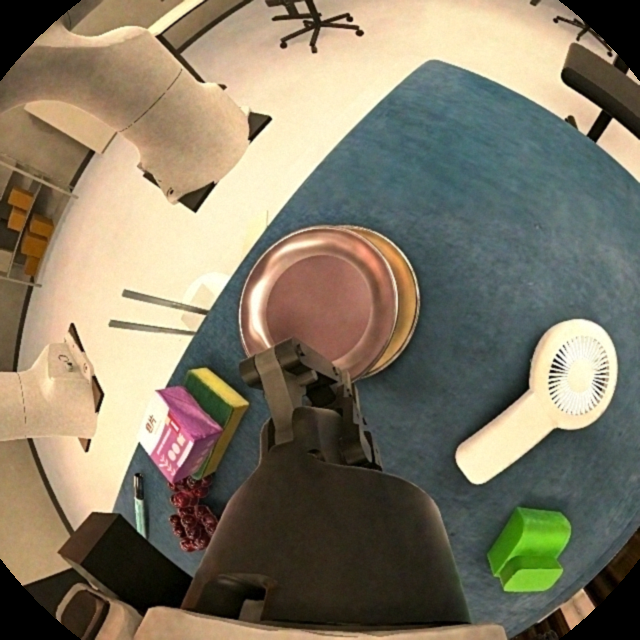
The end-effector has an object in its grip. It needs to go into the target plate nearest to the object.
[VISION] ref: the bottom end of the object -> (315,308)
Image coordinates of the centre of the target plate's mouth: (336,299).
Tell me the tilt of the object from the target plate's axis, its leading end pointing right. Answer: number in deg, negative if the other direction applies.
+3

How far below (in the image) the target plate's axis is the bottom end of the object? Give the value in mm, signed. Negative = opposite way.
+8

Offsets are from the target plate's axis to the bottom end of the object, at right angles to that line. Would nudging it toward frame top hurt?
No

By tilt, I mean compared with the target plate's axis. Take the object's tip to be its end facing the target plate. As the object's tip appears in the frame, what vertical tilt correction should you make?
Tip tilted up

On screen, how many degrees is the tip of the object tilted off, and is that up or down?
3°, down

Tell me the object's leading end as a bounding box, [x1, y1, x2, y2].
[258, 246, 382, 375]

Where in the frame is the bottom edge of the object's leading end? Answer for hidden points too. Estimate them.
(313,375)

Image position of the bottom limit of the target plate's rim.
(336,379)

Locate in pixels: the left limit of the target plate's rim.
(266,304)

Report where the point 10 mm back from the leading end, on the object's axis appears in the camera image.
(310,305)

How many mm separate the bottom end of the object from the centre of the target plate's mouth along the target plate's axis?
Unclear from this far: about 0 to 12 mm. A closer look would help.

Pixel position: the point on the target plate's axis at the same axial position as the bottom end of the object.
(333,297)

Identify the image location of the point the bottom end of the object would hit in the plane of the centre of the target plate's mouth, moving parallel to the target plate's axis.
(318,309)

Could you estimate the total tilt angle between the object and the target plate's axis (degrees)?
4°
